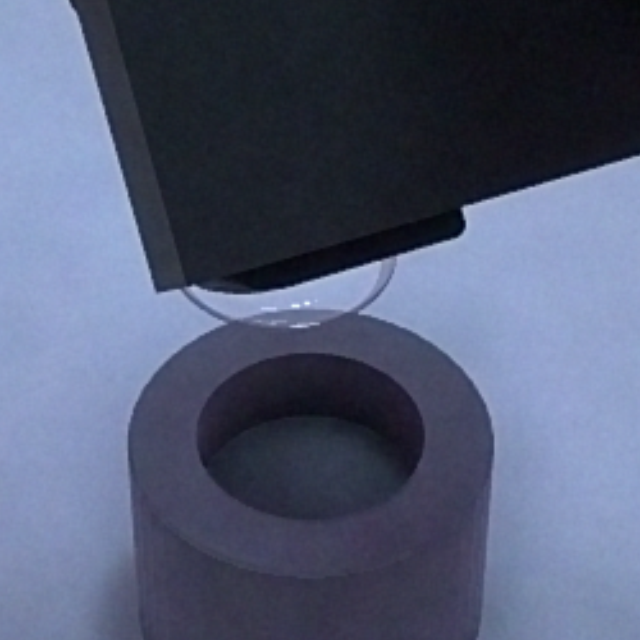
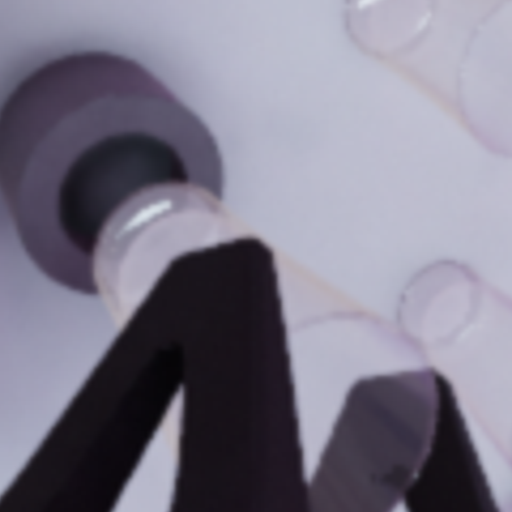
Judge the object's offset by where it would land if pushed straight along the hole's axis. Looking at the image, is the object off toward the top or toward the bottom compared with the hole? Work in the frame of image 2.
It's off toward the top of the image.
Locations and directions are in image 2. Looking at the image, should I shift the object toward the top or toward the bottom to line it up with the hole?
Shift it toward the bottom of the image.
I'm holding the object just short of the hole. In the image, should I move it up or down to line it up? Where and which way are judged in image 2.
down
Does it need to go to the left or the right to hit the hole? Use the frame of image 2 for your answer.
right
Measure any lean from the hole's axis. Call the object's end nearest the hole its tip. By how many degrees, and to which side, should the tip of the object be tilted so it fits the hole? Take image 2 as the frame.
2° to the right
